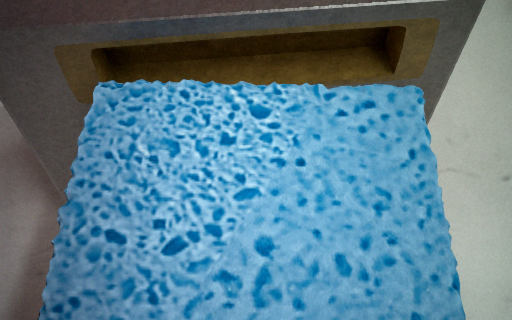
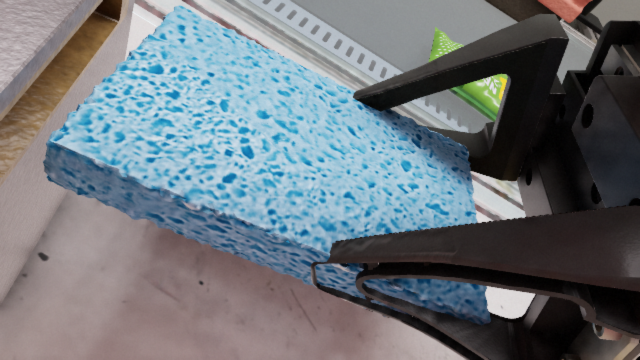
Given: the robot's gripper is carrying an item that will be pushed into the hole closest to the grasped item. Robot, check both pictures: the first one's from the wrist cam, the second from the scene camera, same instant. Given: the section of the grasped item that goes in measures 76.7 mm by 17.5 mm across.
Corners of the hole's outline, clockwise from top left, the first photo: (87, 47), (410, 24), (393, 75), (106, 97)
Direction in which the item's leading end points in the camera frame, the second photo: [-0.90, -0.40, -0.19]
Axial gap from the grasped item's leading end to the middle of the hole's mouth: 12.4 mm
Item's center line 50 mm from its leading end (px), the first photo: (255, 300)
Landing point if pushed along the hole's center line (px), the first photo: (254, 62)

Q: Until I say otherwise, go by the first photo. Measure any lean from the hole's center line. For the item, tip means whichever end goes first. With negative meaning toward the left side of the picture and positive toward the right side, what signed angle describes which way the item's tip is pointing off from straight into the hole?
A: +7°

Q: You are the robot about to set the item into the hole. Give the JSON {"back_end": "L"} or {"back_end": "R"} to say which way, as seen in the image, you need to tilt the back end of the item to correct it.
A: {"back_end": "R"}
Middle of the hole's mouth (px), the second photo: (73, 60)
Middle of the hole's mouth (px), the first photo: (252, 62)
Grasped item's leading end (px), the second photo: (119, 76)

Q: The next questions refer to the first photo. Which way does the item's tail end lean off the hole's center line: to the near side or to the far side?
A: Near side

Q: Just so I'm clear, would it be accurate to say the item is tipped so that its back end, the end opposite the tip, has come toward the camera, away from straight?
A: Yes
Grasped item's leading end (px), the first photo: (259, 100)
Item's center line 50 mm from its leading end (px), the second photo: (275, 146)
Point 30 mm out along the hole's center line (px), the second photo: (178, 100)
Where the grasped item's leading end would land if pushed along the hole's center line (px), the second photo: (74, 59)
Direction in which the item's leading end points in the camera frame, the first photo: [0.02, -0.83, 0.55]
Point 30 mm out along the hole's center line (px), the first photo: (265, 162)

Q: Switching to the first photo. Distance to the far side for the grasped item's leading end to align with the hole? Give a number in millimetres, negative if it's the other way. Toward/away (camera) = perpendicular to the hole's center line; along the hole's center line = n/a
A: 0.1
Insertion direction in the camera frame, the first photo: [-0.10, -0.84, 0.53]
